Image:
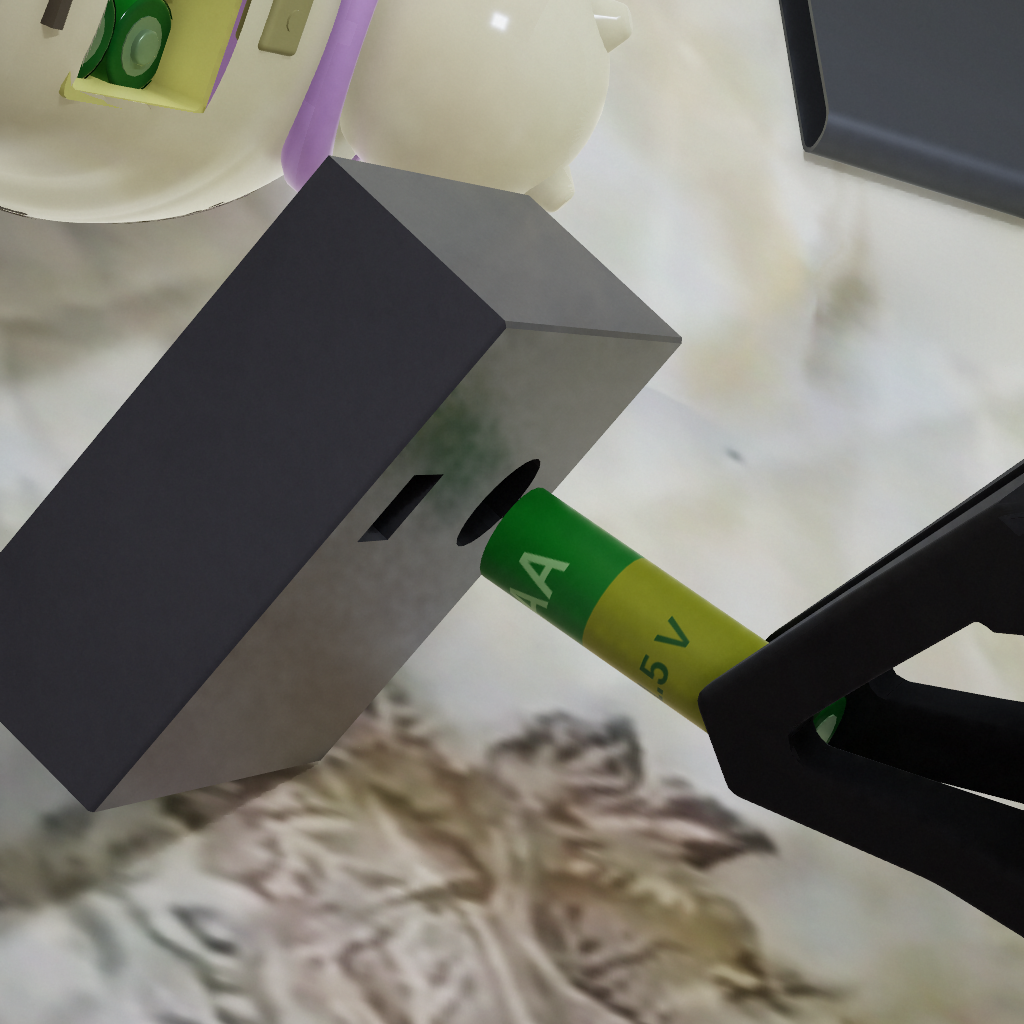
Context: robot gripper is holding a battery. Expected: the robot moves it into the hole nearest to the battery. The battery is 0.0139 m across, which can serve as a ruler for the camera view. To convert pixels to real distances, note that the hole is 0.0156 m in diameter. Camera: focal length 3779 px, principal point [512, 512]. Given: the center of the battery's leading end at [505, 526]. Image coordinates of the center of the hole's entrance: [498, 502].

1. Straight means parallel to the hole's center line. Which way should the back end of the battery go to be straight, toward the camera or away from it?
Away from the camera, by 7°.
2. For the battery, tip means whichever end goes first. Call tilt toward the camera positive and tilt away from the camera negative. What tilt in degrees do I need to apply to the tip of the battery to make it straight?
+7°
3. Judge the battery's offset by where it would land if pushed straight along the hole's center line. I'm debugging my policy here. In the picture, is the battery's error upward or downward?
Downward
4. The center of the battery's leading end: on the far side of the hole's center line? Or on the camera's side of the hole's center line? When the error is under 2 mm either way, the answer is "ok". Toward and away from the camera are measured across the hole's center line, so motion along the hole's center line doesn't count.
camera's side
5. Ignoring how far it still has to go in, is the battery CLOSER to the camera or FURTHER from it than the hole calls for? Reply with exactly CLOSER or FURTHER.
CLOSER
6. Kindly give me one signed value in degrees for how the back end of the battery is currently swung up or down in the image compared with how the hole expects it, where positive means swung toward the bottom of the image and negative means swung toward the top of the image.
-9°
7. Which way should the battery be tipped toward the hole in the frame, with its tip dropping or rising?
rising
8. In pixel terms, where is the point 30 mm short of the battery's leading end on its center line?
[687, 653]
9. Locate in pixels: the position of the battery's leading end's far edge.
[518, 537]
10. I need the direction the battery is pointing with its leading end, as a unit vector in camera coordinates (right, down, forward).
[-0.78, -0.54, 0.32]
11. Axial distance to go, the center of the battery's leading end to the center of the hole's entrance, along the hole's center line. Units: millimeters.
4.0 mm
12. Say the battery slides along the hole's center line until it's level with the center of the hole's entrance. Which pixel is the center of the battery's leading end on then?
[483, 506]
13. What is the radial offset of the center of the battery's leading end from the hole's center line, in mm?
5.3 mm
